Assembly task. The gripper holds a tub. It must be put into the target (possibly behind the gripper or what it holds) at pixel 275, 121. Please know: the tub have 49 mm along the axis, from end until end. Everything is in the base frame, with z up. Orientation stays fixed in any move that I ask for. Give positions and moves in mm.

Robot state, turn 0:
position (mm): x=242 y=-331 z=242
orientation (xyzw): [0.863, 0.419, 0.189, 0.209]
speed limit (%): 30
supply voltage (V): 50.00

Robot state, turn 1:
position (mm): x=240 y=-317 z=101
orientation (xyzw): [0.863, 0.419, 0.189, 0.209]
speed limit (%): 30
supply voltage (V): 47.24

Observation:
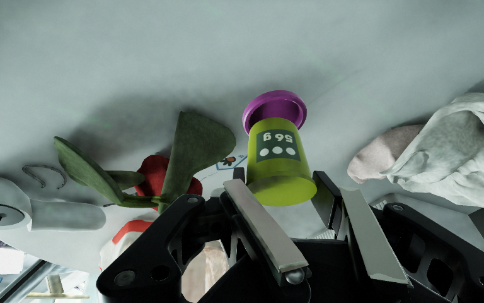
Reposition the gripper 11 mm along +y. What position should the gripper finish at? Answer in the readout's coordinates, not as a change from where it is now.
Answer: x=240 y=-306 z=101
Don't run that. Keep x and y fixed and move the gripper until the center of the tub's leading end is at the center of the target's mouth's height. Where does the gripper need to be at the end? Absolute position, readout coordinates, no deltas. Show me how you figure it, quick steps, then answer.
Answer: Now at x=240 y=-317 z=101
Move by x=0 y=0 z=-9
x: 240 + 0 = 240
y: -317 + 0 = -317
z: 101 - 9 = 92
Answer: x=240 y=-317 z=92
